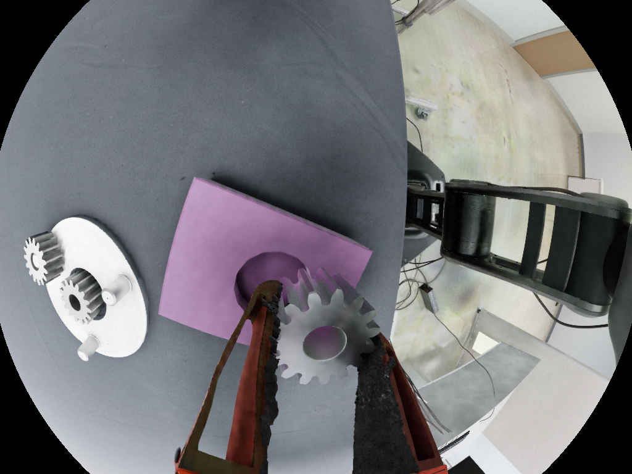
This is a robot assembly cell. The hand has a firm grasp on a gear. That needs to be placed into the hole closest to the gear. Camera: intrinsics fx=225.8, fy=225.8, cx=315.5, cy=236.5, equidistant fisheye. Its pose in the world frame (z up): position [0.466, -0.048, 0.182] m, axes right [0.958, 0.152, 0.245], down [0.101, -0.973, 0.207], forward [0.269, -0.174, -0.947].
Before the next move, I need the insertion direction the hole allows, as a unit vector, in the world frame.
[0.00, 0.00, -1.00]

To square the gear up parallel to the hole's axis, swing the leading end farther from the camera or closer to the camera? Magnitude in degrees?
3° closer

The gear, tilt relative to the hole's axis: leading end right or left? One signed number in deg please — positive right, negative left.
2

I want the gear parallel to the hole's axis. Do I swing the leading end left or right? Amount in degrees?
2° left

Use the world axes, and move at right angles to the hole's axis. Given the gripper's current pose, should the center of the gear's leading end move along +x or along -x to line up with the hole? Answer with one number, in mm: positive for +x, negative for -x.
-13.3

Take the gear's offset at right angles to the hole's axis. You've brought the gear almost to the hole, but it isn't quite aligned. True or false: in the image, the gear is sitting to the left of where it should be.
False

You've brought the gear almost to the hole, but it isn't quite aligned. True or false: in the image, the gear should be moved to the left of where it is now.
True

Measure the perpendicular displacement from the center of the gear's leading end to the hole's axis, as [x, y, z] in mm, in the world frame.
[-13.3, -6.7, 0.0]

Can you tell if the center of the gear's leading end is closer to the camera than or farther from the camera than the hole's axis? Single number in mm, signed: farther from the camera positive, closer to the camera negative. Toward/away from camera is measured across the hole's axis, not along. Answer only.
-1.3

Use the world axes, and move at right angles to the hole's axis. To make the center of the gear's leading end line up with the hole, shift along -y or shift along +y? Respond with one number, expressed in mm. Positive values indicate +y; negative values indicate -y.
-6.7

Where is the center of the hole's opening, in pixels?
(273, 289)

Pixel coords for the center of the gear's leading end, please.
(311, 311)

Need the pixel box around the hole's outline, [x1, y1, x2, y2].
[234, 251, 312, 322]

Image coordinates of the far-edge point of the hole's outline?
(284, 321)

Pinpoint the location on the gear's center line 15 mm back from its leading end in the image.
(318, 329)

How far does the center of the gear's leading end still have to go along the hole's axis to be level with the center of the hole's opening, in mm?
35.9 mm

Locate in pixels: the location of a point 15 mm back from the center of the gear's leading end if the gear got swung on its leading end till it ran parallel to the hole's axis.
(320, 331)

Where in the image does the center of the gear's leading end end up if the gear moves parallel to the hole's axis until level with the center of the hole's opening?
(297, 280)

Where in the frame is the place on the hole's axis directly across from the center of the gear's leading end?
(280, 323)

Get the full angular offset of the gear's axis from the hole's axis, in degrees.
4
